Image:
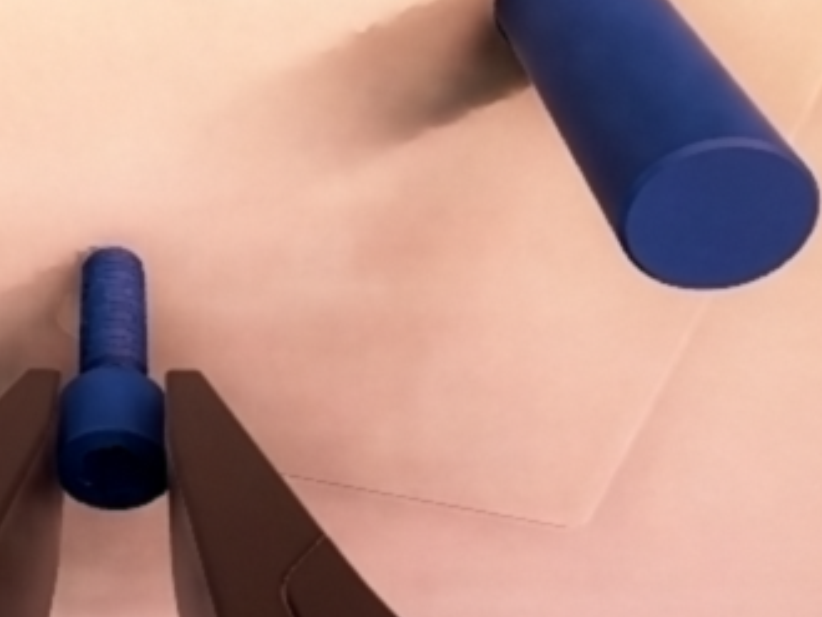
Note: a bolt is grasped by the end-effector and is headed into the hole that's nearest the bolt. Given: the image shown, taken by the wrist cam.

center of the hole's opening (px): [91, 314]
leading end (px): [113, 271]
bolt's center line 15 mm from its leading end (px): [113, 367]
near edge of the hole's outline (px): [92, 287]
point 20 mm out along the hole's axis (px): [85, 445]
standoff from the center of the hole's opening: 1.3 mm
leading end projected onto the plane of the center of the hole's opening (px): [113, 263]
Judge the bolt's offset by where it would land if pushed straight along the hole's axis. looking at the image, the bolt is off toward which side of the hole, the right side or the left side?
the right side
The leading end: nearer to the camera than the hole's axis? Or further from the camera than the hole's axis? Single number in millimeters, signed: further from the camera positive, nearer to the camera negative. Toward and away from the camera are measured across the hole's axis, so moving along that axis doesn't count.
-8.7
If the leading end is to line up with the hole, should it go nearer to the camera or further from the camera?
further
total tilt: 1°
